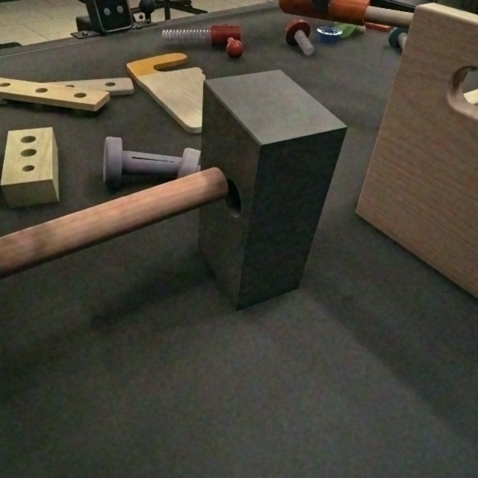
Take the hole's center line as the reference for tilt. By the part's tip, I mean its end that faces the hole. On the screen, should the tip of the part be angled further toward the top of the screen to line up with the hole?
No

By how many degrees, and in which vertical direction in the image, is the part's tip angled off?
5° up

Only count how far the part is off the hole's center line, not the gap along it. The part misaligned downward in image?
No

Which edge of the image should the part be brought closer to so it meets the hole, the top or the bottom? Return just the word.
bottom

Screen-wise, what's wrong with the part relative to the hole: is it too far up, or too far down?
It's too far up on the screen.

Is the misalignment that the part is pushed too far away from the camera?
No

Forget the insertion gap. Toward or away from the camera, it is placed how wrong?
Too much toward the camera

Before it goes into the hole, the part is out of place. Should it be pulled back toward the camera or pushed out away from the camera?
Pushed out
